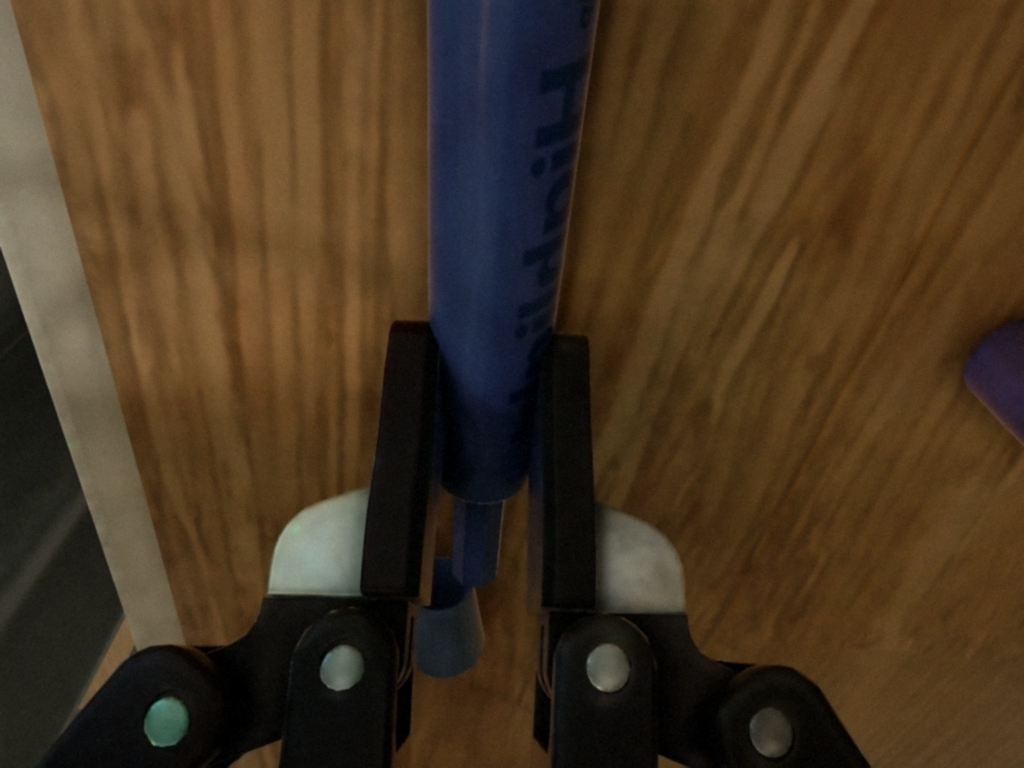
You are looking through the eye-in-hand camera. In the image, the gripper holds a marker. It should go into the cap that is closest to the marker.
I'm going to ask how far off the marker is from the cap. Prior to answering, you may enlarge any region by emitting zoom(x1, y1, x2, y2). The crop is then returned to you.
zoom(310, 388, 690, 768)
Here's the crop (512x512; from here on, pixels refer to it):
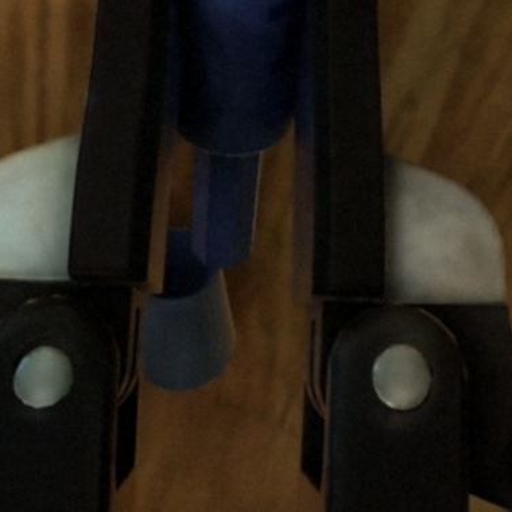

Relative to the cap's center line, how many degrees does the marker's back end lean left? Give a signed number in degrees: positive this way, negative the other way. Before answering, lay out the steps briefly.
Leading end at (222, 243)
30 mm back along its center line: (233, 88)
If it were straight, that would be at (213, 88)
The difference has a component of 19.1 px right
At about 8.15 px/mm, that's 19.1 / 8.15 = 2.3 mm
Its back end leans asin(2.3 / 30) = 4° that way, so its leading end points left
Final answer: -4

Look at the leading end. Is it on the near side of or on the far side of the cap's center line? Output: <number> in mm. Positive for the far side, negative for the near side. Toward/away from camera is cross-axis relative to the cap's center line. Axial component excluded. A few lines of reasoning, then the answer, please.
Leading end at (222, 243), cap at (174, 263)
Gap along the axis ≈ 17.3 mm
Pushed straight in, it lands at (226, 314)
Its miss has a component of 56.8 px to the near side
Scale that way ≈ 5.4 px/mm
Offset = 56.8 / 5.4 = 10.5 mm
Final answer: -10.5

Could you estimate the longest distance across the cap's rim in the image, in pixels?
83

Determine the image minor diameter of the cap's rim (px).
68

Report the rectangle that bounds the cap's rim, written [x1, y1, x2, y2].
[133, 230, 215, 298]

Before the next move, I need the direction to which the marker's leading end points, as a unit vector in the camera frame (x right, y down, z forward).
[-0.08, 0.80, 0.60]

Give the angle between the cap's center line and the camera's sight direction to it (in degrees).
37

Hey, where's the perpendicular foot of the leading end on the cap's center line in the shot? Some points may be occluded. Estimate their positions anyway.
(166, 192)
